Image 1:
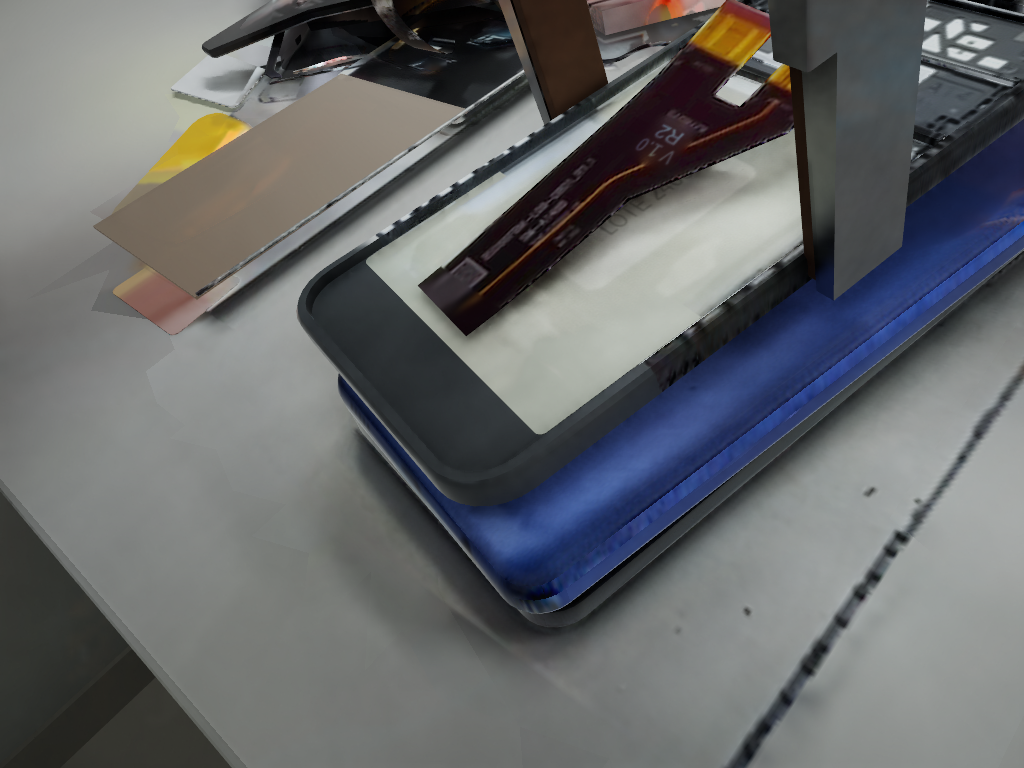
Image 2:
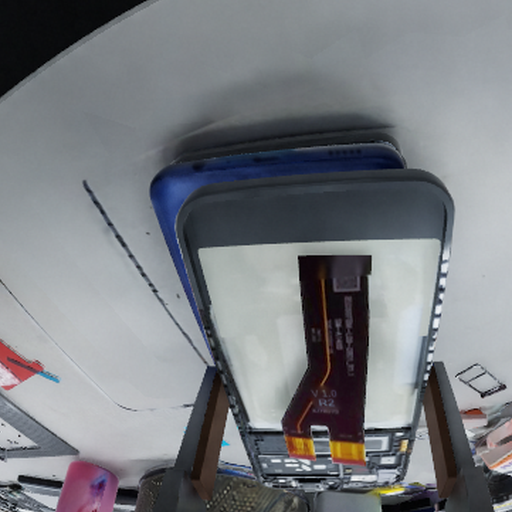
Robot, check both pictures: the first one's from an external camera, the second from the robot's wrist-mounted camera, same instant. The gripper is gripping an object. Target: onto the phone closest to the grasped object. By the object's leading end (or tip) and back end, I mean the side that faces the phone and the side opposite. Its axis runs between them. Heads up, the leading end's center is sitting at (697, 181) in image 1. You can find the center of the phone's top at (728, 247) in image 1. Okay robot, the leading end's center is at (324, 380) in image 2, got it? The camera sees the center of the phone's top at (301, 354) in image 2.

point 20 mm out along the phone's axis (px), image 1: (724, 164)
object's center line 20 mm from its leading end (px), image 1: (685, 95)
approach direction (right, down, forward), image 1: [0.22, 0.68, 0.70]
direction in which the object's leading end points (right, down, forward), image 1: [0.28, 0.63, 0.72]
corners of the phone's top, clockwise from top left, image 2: (141, 182), (405, 155), (386, 443), (250, 447)
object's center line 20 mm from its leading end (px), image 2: (324, 424)
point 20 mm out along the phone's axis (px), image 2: (299, 397)
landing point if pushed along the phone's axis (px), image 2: (324, 355)
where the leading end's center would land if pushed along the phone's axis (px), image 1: (701, 228)

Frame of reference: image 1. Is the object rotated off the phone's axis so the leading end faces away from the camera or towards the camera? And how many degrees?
away, 3°

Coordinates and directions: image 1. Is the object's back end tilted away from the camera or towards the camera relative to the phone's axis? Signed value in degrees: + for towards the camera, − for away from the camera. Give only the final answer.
3

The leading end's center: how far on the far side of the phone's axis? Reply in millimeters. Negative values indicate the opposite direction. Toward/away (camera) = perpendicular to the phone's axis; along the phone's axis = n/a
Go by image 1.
7.5

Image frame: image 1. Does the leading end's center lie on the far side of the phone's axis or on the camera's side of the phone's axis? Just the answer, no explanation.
far side

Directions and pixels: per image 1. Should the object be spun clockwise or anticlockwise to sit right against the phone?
anticlockwise

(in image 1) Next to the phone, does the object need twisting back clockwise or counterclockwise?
counterclockwise

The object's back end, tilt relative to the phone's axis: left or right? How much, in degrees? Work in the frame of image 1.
left, 3°

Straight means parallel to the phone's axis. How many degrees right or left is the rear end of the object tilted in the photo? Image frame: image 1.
3° left.

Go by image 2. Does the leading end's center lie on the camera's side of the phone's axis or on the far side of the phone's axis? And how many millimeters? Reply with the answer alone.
far side, 0.2 mm
